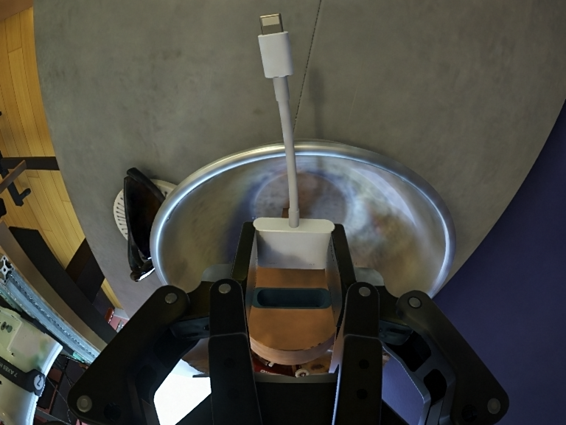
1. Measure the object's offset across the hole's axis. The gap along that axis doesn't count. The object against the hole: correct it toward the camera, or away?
toward the camera

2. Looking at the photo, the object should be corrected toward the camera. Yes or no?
Yes
